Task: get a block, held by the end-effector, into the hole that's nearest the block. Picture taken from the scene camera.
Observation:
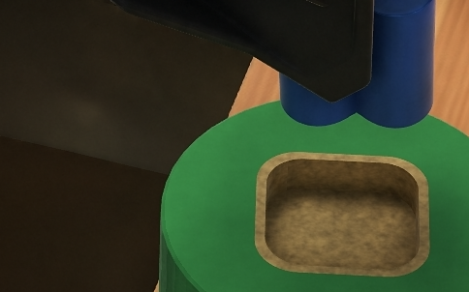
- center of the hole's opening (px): (342, 213)
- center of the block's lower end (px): (358, 69)
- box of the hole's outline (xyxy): [263, 157, 419, 271]
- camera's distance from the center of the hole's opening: 71.7 cm
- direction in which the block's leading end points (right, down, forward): [0.02, 0.63, 0.78]
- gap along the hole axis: 36.4 mm
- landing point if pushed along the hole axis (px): (348, 181)

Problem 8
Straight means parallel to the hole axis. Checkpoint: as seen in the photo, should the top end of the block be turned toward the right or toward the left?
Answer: right

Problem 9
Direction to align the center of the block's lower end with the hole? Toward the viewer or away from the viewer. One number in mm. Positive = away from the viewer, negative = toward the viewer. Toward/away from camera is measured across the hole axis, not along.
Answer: -11.5

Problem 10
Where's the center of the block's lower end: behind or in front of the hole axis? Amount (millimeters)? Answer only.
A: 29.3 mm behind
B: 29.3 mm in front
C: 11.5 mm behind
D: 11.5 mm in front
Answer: C

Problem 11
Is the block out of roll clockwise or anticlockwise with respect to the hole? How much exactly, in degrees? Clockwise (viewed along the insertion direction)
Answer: clockwise, 2°

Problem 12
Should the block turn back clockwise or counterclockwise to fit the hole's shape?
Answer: counterclockwise

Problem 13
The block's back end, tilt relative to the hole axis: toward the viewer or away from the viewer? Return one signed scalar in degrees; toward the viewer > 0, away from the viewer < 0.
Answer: 8

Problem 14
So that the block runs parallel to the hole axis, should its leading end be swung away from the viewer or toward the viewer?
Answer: toward
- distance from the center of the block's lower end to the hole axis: 11.5 mm
